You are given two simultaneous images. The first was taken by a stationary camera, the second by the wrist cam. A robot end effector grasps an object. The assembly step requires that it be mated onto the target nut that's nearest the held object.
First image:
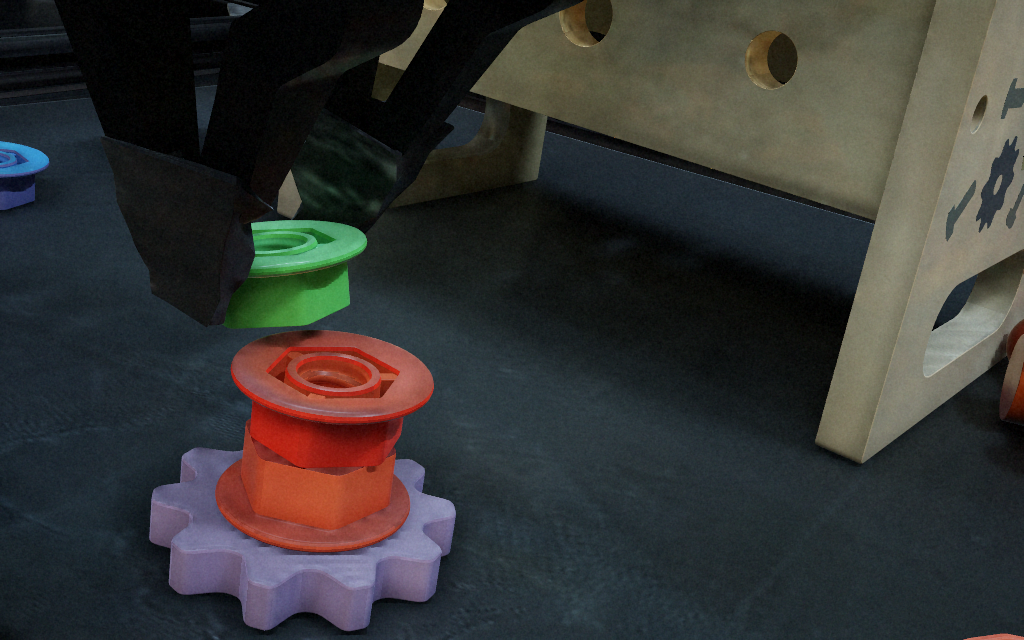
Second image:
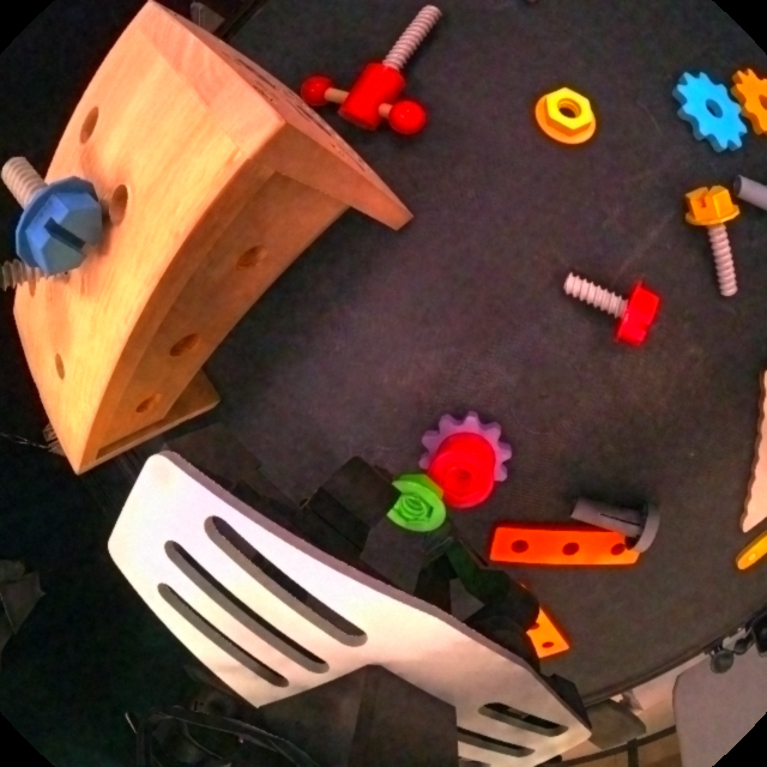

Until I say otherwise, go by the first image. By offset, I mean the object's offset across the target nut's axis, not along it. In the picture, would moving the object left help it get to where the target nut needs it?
No

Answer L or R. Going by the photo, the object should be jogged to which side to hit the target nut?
R

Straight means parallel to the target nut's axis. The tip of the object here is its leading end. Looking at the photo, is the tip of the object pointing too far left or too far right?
It's pointing too far right.

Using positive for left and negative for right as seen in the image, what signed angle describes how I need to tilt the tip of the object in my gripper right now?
10°

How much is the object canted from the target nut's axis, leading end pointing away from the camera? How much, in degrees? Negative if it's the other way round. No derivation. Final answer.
-5

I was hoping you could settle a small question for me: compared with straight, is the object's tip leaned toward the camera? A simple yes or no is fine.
Yes

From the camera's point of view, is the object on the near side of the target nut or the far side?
The far side.

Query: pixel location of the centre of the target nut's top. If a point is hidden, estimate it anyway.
(334, 368)

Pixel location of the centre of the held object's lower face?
(277, 307)

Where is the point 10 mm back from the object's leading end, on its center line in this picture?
(272, 255)

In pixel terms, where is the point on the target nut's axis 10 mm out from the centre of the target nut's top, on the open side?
(340, 314)

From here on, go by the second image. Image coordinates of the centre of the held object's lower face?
(419, 492)

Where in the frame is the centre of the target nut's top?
(459, 480)

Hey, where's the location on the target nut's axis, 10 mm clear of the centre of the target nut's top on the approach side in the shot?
(457, 491)

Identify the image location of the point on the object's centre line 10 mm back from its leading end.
(413, 504)

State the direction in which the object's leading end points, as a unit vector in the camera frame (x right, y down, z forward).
[0.40, -0.41, 0.82]

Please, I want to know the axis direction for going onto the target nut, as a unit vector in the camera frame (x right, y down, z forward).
[0.30, -0.26, 0.92]

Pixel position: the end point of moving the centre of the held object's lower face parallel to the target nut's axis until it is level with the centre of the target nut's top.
(420, 489)

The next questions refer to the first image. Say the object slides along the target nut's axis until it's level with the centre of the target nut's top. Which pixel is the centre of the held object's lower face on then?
(276, 320)
